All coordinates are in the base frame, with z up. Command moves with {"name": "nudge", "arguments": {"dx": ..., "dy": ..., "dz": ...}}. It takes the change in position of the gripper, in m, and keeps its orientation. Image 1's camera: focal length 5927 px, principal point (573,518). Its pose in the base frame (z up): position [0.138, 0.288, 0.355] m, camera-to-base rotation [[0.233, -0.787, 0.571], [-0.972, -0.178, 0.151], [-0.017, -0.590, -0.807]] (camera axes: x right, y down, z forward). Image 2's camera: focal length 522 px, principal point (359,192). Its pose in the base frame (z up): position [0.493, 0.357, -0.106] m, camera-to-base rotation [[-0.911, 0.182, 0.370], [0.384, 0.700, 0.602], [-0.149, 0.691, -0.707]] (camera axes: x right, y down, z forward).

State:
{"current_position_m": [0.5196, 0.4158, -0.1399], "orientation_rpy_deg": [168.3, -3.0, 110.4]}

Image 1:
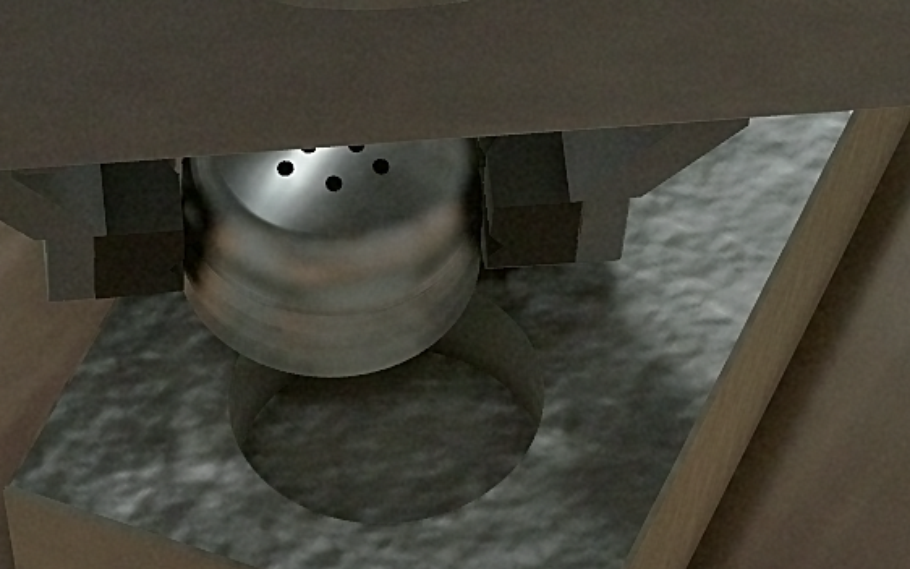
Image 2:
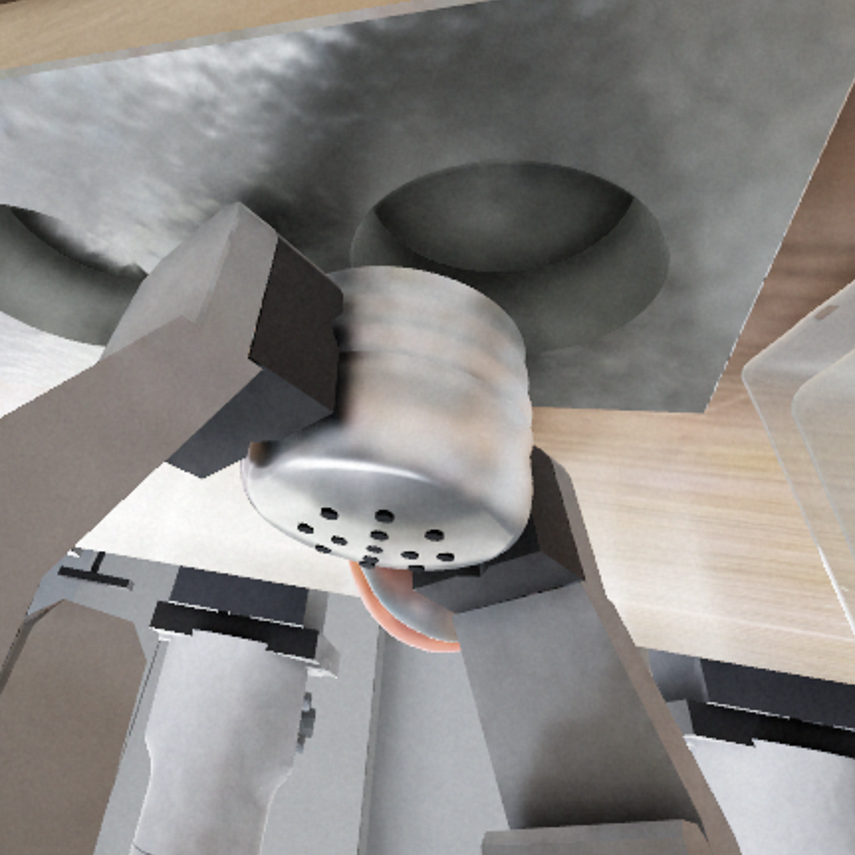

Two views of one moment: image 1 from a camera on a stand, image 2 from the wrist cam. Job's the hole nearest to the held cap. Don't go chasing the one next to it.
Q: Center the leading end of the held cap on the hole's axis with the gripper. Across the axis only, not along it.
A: {"name": "nudge", "arguments": {"dx": -0.0159, "dy": -0.0105, "dz": 0.0000}}
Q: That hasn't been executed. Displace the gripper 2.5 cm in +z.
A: {"name": "nudge", "arguments": {"dx": 0.0000, "dy": 0.0000, "dz": 0.0250}}
